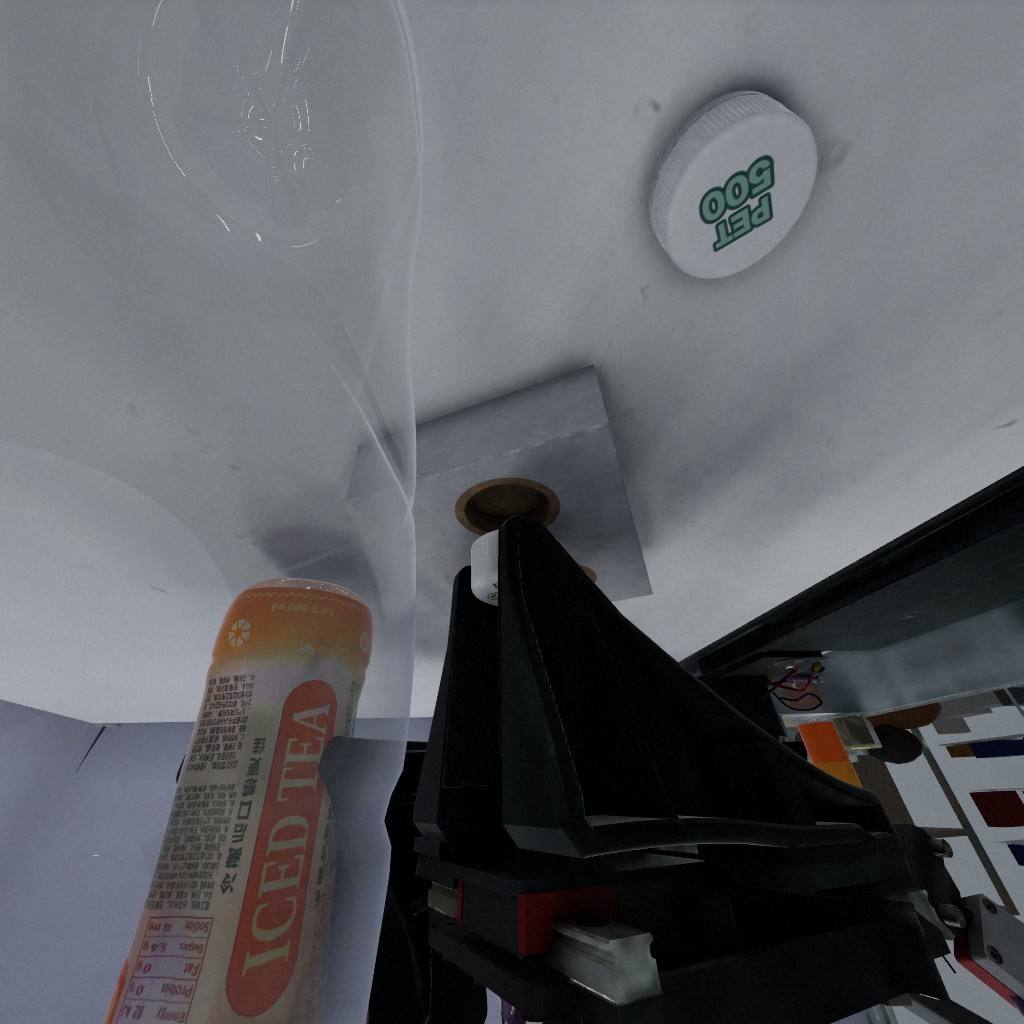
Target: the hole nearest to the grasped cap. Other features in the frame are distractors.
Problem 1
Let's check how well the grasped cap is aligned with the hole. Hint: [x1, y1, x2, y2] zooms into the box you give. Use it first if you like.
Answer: [440, 450, 610, 620]
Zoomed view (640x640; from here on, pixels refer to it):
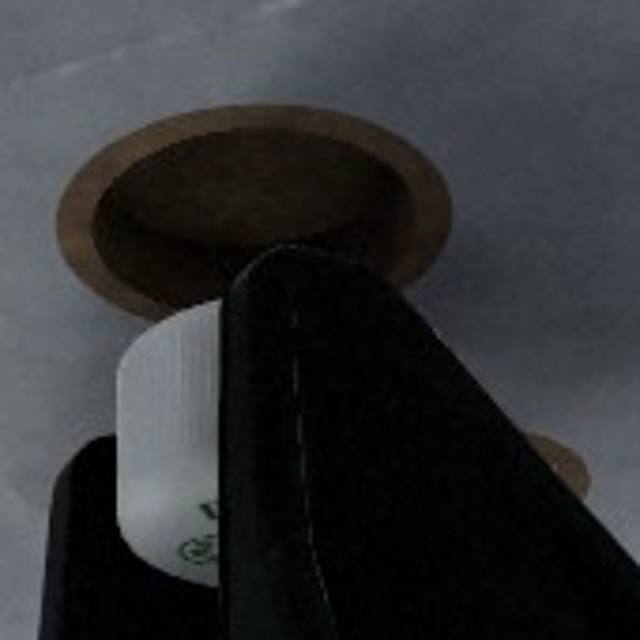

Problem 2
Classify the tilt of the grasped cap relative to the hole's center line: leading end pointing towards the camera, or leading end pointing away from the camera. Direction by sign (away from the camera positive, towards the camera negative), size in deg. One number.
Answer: -2

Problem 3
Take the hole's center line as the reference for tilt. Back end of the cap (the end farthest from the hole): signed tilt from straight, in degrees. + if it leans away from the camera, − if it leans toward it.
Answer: 2°

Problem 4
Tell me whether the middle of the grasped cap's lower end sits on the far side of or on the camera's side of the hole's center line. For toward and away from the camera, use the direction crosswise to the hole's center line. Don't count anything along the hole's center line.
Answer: Far side

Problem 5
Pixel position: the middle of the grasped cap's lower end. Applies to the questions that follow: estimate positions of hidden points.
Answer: [285, 377]

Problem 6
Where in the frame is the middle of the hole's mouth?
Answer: [255, 231]

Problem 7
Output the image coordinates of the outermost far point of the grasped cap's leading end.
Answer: [288, 450]

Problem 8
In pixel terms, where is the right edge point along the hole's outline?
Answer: [417, 222]

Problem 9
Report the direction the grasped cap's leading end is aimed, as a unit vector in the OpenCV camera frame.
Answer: [-0.03, -0.83, 0.55]

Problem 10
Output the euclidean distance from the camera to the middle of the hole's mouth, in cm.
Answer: 15.1 cm

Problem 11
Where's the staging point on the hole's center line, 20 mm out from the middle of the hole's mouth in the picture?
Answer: [263, 413]

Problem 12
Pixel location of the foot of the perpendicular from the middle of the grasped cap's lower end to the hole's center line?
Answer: [261, 372]

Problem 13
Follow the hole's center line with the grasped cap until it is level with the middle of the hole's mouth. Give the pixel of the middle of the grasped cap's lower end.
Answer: [277, 235]

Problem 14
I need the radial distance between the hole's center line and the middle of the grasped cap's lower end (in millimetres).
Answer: 2
